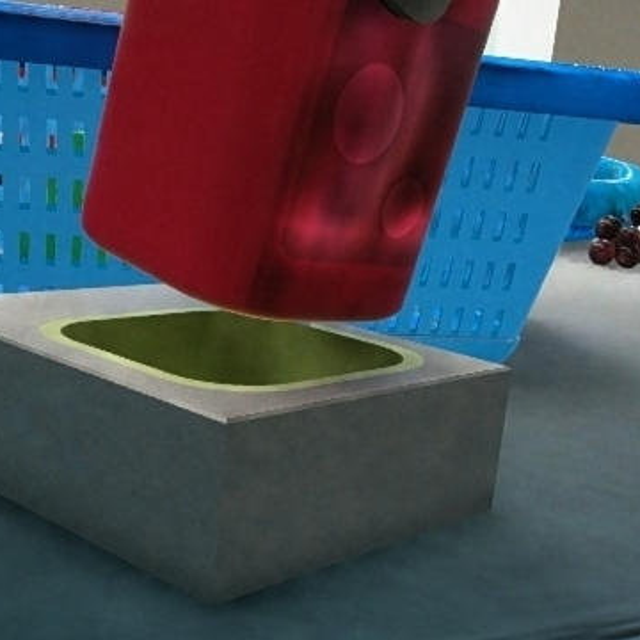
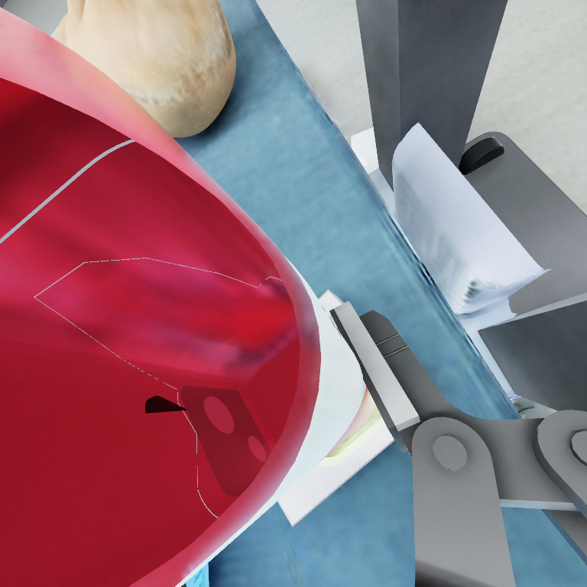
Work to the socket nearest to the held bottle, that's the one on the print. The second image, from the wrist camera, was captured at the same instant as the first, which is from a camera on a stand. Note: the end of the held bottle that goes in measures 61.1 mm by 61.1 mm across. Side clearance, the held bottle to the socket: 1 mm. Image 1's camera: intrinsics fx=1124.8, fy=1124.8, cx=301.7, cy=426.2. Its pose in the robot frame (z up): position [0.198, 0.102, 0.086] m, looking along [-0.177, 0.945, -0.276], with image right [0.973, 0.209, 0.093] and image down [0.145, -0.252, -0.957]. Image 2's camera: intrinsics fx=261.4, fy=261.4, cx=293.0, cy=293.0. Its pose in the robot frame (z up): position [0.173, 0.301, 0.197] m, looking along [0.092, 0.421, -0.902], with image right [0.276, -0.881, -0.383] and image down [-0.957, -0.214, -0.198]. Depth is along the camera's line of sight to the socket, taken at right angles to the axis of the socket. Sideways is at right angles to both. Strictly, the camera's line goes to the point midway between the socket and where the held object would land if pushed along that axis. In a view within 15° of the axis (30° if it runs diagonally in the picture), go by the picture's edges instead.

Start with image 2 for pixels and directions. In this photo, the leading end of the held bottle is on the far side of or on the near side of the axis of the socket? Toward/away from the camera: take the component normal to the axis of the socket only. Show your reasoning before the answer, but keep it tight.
Image 2: leading end at [309, 390], socket at [323, 388]
Image 1: leading end at [239, 279], socket at [233, 342]
Let g be the gap along the axis, d the offset away from image 2's camera, and s the offset downward in image 2
s ≈ -2.5 mm
In image 2 it looks 8.2 mm out along the axis: 0.31 g + 0.95 d + 0.02 s = 8.2
In image 1 it looks 14.1 mm out along the axis: 0.98 g + 0.19 d - 0.1 s = 14.1
Solving: g = 13.3 mm, d = 4.3 mm
Answer: far side
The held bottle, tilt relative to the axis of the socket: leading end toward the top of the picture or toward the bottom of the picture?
down
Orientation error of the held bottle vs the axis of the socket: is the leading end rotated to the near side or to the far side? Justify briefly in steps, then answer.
Leading end at [309, 390]
50 mm back along its center line: [276, 385]
If it were straight, that would be at [267, 407]
The difference has a component of 15.1 px to the near side
At about 2.24 px/mm, that's 15.1 / 2.24 = 6.7 mm
Its back end leans asin(6.7 / 50) = 8° that way, so its leading end points to the far side
Answer: far side
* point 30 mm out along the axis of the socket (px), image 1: [244, 205]
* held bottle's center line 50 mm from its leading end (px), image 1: [300, 51]
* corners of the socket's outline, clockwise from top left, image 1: [30, 325], [238, 307], [432, 359], [227, 393]
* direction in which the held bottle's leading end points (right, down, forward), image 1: [-0.27, 0.91, 0.32]
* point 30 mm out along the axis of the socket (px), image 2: [307, 396]
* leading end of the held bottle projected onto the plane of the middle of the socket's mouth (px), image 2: [316, 387]
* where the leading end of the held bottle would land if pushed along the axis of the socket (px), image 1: [235, 338]
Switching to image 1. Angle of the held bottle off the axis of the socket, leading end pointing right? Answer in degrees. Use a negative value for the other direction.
-10
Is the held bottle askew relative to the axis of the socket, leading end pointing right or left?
left
